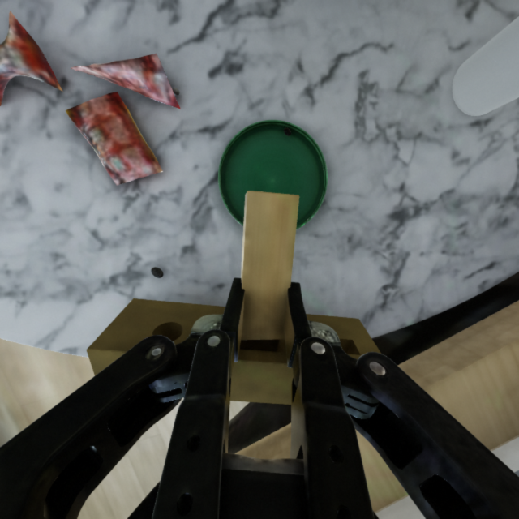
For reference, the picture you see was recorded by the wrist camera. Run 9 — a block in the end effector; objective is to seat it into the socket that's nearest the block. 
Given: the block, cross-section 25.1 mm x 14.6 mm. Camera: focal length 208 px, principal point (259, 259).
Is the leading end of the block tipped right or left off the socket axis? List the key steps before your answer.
Leading end at (260, 332)
50 mm back along its center line: (267, 245)
If it were straight, that would be at (273, 252)
The difference has a component of 7.5 px left
At about 2.02 px/mm, that's 7.5 / 2.02 = 3.7 mm
Its tail end leans asin(3.7 / 50) = 4° that way, so its leading end points right
Answer: right

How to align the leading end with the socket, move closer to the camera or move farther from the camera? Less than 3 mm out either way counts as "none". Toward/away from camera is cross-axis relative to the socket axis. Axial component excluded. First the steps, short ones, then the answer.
Leading end at (260, 332), socket at (259, 339)
Gap along the axis ≈ 4.3 mm
Pushed straight in, it lands at (259, 338)
Its miss has a component of 0.8 px farther from the camera
Scale that way ≈ 1.32 px/mm
Offset = 0.8 / 1.32 = 0.6 mm
Answer: none

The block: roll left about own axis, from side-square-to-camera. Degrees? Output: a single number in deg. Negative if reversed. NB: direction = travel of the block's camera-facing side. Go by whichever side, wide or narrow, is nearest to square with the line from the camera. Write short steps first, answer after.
Across its leading end, its midline runs from (238, 333) to (282, 332)
Square to the camera, that would run from (238, 330) to (282, 334)
So it's rolled about 10° right
Answer: -10

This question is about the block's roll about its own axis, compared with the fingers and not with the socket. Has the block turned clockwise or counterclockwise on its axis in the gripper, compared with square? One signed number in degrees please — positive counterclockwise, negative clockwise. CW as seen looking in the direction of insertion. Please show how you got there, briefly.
Across its leading end, its midline runs from (238, 333) to (282, 332)
Square in the fingers, that would run from (238, 331) to (282, 334)
So it's rolled about 9° counterclockwise
Answer: +9

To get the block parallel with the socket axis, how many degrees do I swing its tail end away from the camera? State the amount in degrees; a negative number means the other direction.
-14

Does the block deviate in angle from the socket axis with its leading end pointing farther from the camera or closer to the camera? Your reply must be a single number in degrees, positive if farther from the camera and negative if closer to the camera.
-14
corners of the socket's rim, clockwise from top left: (238, 327), (281, 331), (284, 352), (235, 348)
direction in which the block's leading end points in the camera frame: [-0.07, 0.98, 0.18]
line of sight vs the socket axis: 44°
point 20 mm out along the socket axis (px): (264, 311)
